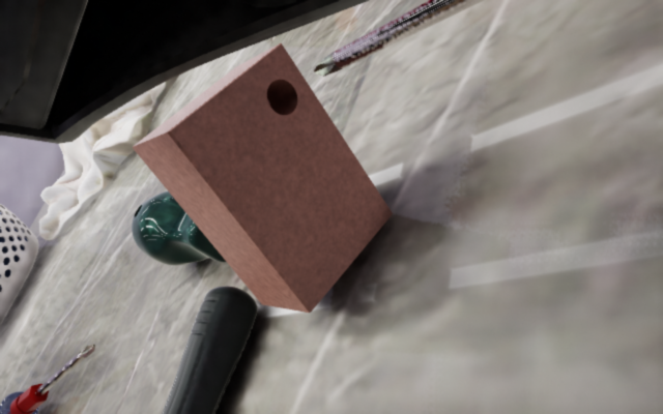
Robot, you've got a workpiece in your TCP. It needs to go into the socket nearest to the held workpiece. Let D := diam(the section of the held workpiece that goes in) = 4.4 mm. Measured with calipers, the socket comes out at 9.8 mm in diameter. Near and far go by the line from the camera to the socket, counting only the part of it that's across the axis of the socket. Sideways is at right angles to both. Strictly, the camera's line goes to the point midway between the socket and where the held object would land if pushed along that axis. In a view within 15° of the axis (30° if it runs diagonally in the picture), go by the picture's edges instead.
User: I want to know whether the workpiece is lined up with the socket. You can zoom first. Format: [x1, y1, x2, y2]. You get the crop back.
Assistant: [210, 0, 430, 220]
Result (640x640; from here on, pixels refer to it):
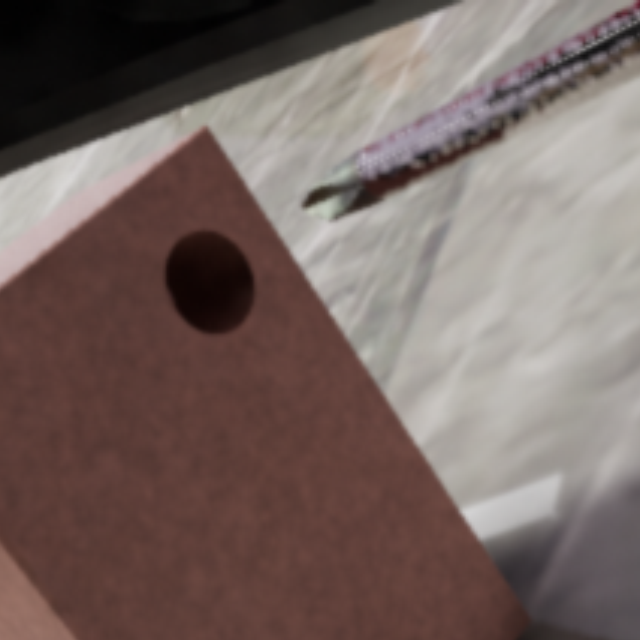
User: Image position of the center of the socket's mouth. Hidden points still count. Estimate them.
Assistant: [210, 282]
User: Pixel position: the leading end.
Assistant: [307, 207]
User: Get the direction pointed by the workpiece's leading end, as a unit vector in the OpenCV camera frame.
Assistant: [-0.60, 0.10, 0.79]
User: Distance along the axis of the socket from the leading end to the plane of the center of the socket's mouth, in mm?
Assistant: 19.0 mm
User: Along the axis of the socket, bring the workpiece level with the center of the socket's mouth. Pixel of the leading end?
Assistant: [188, 257]
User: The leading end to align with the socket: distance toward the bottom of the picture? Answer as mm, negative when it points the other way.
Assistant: +2.9
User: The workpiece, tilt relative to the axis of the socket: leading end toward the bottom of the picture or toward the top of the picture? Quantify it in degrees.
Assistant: 2.7° down
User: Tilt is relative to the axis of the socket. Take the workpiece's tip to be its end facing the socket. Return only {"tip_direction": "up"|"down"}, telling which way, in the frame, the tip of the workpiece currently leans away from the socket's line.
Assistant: {"tip_direction": "down"}
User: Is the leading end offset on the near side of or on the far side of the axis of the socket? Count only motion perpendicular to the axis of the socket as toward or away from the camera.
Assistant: Near side
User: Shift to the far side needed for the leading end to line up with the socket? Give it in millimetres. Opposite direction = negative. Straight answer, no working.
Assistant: +1.2
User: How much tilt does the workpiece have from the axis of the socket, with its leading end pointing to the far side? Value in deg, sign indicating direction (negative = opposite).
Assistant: -1.4
